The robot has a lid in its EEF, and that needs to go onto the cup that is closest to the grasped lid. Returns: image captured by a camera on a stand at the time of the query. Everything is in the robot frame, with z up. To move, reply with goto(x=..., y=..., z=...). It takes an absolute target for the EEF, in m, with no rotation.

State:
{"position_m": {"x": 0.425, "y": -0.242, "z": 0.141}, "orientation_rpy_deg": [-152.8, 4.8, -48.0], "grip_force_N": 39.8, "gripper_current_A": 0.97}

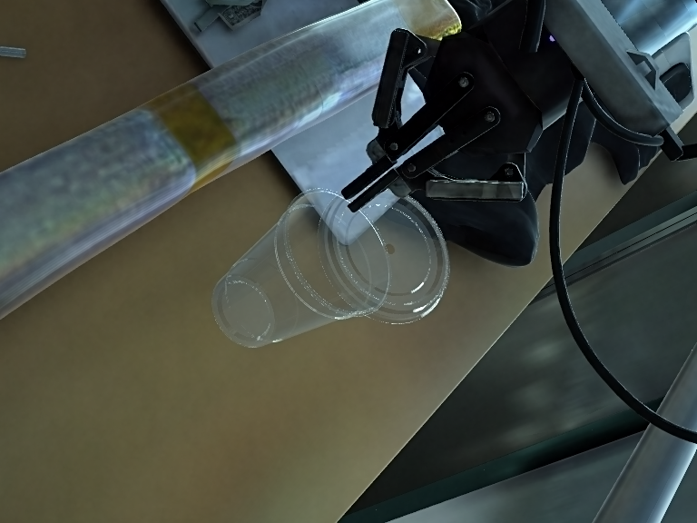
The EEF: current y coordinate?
-0.242

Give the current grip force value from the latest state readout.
39.8 N
